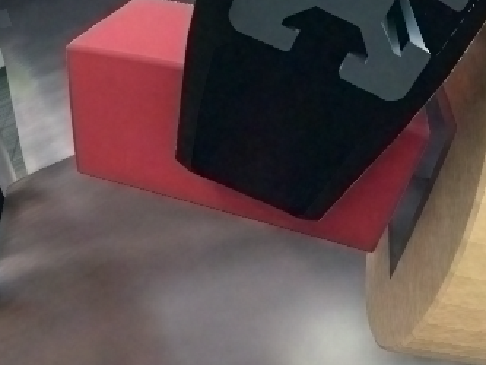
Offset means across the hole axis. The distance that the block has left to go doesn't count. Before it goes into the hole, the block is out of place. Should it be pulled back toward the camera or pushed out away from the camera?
Pushed out

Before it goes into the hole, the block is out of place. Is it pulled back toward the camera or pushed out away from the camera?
Pulled back

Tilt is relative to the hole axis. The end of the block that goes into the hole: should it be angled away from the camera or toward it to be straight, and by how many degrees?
Toward the camera, 1.7°

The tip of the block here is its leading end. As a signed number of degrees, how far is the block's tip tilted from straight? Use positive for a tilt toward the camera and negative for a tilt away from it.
-1.7°

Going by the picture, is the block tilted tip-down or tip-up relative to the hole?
tip-down

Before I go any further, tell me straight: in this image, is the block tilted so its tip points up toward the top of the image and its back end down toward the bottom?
No
